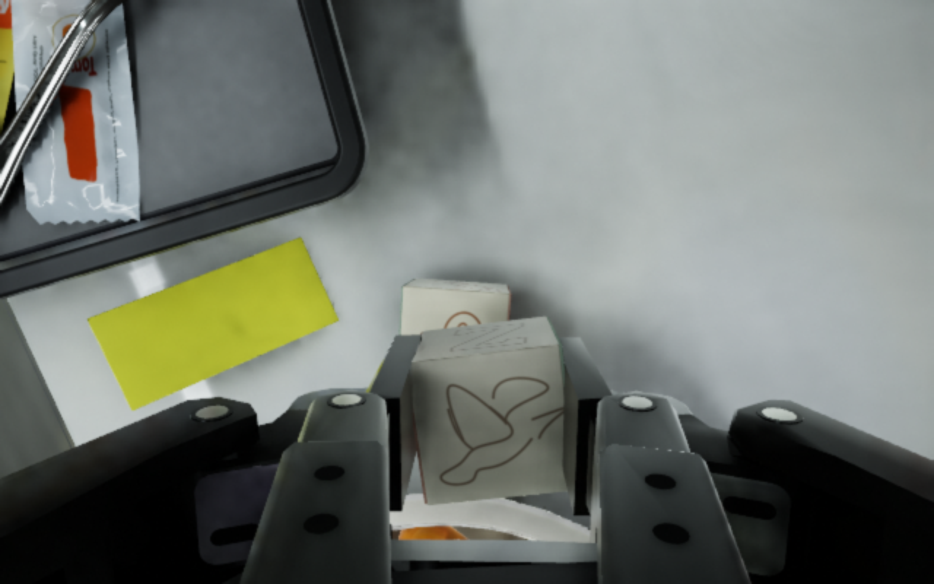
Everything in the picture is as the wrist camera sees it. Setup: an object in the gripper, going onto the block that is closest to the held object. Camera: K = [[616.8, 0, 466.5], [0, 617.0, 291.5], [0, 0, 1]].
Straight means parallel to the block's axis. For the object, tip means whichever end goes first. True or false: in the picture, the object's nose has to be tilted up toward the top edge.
False
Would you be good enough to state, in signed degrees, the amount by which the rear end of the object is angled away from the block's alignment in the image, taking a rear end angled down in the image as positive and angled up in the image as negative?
+3°
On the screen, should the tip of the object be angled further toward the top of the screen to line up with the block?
No
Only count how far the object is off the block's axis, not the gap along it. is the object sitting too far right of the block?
yes
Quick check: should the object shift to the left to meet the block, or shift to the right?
It should shift to the left.
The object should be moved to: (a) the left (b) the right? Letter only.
a
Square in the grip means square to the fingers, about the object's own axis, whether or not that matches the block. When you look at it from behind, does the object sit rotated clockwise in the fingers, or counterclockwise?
counterclockwise
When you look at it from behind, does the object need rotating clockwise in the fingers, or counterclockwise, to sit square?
clockwise
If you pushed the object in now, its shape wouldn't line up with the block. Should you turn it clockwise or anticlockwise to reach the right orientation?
Turn it clockwise.
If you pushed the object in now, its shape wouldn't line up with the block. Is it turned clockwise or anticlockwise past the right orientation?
It's turned anticlockwise past it.
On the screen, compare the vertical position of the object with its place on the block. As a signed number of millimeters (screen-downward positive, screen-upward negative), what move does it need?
-5.7 mm
